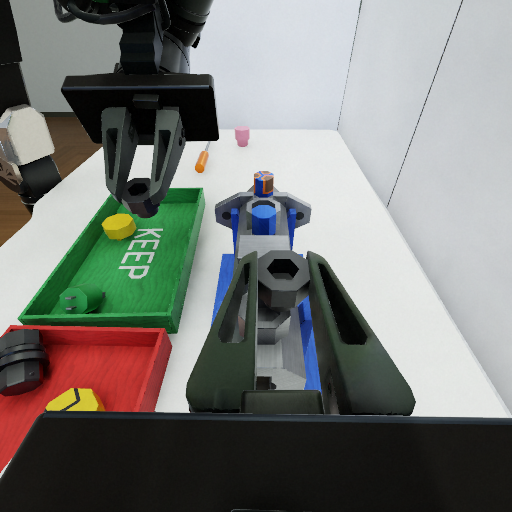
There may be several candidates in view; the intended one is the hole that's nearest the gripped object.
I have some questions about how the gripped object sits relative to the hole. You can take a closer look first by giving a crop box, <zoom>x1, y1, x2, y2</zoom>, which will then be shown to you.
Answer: <zoom>200, 230, 330, 360</zoom>
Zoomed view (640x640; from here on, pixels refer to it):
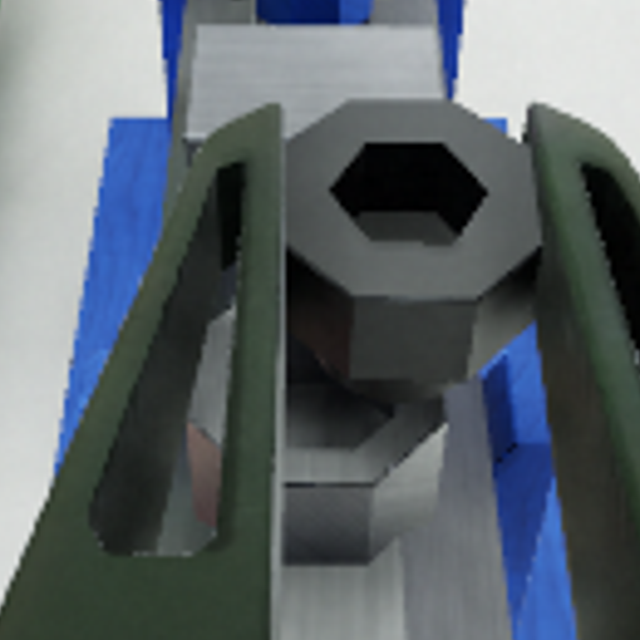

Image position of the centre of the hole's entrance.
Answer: (316, 375)

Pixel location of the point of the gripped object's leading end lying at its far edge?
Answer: (396, 271)

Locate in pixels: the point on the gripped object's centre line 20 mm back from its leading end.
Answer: (407, 198)

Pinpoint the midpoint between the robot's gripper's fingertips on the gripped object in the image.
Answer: (402, 153)

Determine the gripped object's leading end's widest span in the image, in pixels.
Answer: 167 px

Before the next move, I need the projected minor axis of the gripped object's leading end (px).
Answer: 133 px

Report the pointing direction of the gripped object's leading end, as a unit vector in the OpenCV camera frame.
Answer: [0.00, 0.72, 0.69]

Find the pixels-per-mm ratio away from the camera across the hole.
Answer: 7.9

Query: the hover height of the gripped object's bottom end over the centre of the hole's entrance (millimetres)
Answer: 5.0 mm

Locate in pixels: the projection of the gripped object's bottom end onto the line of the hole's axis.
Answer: (316, 344)

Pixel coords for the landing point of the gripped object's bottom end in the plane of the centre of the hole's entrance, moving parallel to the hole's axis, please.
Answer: (392, 365)

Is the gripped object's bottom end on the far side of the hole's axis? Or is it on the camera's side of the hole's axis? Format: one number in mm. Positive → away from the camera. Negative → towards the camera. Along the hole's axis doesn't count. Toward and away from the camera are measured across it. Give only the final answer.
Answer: 1.9

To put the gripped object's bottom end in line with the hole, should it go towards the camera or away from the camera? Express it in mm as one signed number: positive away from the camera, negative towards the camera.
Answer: -1.9

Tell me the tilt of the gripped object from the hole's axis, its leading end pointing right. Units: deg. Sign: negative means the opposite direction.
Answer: -0.3
